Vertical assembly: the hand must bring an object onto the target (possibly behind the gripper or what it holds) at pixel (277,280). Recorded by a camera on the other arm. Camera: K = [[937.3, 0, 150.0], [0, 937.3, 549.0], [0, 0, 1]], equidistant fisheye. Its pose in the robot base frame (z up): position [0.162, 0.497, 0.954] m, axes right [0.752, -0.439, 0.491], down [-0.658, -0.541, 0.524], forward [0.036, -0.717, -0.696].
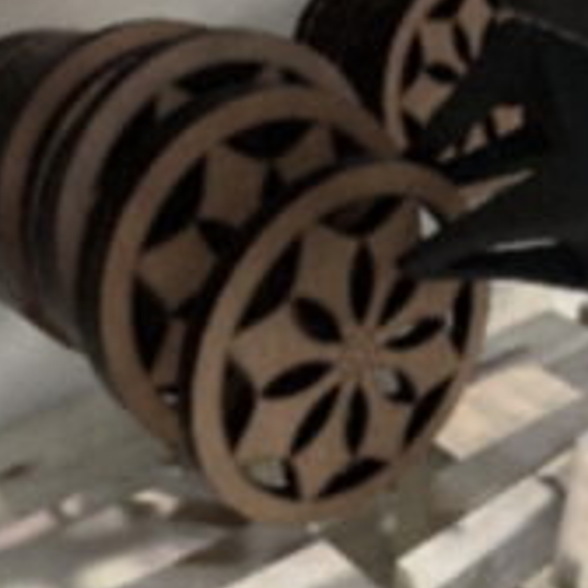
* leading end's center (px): x=340, y=344
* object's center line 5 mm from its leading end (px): x=350, y=350
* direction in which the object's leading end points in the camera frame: [-0.51, -0.53, 0.68]
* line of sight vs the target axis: 42°
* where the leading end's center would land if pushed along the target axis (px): x=307, y=324
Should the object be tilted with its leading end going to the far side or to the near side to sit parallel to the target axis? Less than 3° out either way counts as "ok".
ok
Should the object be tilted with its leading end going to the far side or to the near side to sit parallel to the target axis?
far side
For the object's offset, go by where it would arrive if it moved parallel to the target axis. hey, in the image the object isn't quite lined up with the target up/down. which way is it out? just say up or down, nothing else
down
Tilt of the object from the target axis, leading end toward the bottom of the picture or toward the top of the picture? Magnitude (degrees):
0°
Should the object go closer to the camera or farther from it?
Closer
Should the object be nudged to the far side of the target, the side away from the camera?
No
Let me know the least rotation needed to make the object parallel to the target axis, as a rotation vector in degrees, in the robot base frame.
[-2, -1, 0]
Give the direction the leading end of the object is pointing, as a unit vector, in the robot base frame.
[-0.01, 0.03, -1.00]
